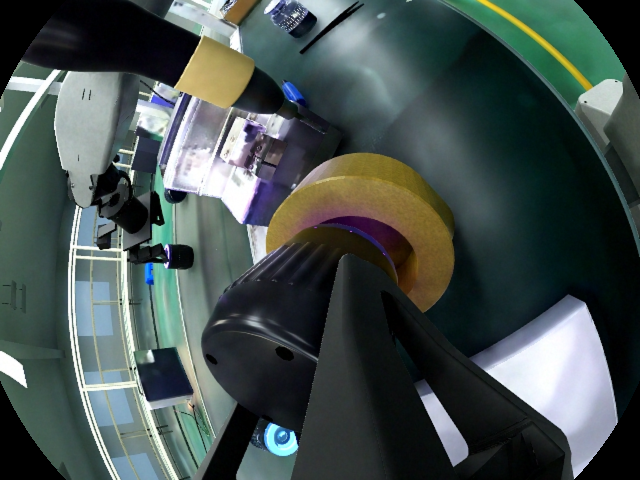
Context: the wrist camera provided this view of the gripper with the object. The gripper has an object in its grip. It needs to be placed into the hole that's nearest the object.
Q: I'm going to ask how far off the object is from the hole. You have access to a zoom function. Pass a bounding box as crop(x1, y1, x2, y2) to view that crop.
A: crop(160, 170, 470, 480)
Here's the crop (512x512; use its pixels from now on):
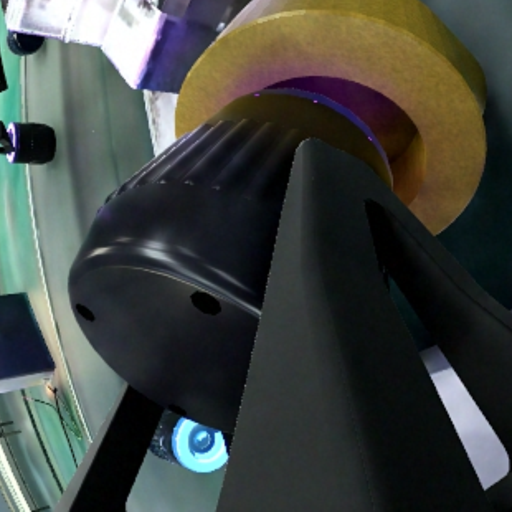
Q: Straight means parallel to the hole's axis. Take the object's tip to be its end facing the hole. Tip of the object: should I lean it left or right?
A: Left.
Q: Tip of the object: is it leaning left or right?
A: Right.
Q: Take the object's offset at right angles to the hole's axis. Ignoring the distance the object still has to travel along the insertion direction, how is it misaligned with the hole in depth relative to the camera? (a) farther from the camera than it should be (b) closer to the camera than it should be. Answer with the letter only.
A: a
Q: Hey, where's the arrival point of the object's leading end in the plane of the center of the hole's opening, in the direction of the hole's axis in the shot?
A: (296, 165)
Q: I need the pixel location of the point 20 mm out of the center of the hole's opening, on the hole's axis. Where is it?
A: (312, 217)
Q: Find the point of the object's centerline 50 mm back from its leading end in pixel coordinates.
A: (220, 312)
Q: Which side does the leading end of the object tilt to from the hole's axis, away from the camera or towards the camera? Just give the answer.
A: away
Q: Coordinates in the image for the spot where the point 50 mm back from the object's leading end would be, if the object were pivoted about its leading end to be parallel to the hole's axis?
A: (239, 345)
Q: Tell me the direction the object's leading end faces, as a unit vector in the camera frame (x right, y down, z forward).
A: [0.31, -0.35, 0.89]
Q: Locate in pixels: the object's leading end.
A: (290, 183)
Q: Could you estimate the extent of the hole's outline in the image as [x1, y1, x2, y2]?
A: [226, 76, 426, 232]
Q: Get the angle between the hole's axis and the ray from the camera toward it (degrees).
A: 42°
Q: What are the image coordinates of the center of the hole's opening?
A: (323, 166)
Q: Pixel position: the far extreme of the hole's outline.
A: (305, 228)
